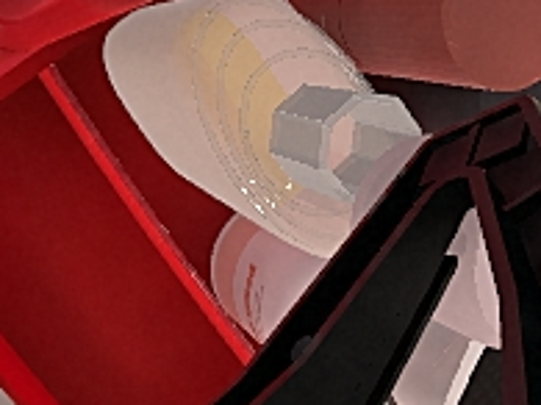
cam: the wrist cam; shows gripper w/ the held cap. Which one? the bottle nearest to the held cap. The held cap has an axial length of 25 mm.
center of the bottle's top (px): (371, 149)
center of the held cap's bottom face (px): (425, 219)
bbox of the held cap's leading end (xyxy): [350, 134, 493, 302]
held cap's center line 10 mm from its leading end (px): (474, 235)
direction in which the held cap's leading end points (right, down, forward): [-0.55, -0.11, 0.83]
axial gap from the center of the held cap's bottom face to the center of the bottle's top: 18.9 mm
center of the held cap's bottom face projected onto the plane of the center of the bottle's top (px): (359, 194)
